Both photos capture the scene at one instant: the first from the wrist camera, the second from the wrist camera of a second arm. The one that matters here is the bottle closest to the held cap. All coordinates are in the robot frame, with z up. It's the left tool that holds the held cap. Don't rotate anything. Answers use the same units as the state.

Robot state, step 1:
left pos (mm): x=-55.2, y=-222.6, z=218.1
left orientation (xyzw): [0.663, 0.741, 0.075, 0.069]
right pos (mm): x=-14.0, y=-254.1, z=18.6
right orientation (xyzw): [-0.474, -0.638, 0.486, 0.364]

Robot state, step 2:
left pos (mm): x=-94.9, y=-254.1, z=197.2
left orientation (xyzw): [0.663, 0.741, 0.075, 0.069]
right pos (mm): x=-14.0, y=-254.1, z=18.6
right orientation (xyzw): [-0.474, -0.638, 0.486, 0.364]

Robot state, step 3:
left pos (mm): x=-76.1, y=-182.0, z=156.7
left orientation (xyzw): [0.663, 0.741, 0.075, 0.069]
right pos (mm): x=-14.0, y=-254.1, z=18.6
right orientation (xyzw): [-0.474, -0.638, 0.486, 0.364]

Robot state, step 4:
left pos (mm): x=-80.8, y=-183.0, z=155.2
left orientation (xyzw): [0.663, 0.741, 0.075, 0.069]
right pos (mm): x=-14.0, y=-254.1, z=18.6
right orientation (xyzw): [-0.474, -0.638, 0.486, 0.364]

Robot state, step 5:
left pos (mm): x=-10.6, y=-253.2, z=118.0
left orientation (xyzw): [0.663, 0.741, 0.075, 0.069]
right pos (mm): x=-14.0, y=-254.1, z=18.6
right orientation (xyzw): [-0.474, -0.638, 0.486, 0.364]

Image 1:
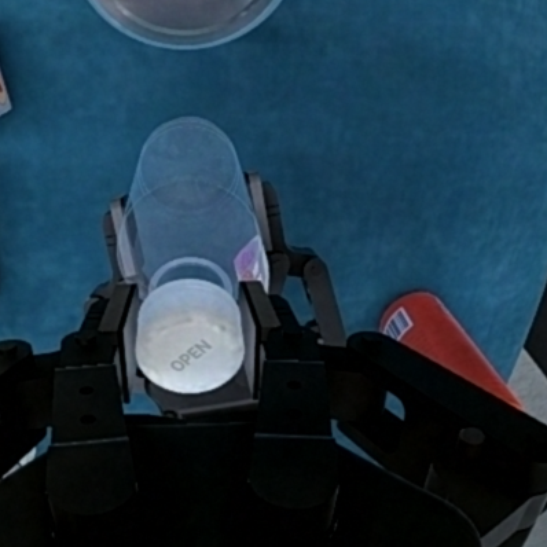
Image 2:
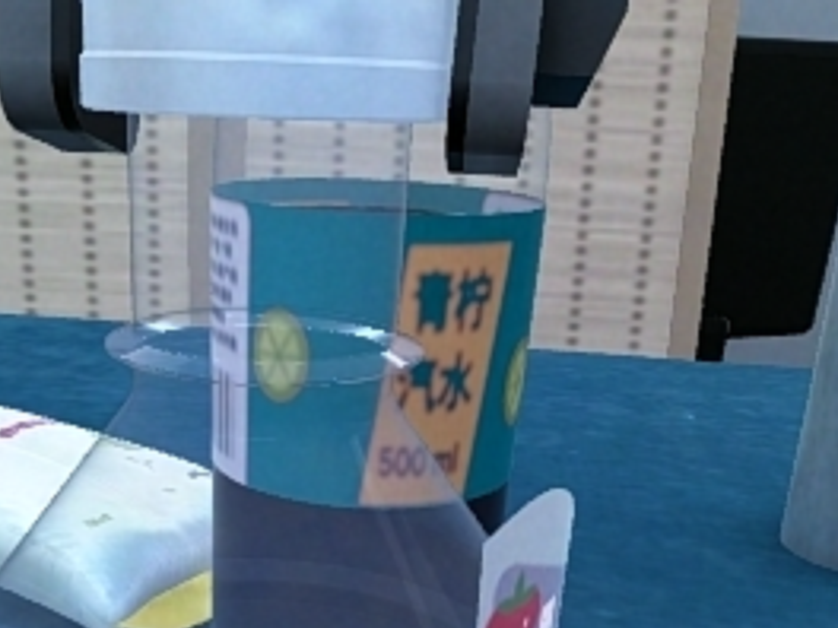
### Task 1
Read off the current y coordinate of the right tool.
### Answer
-254.1
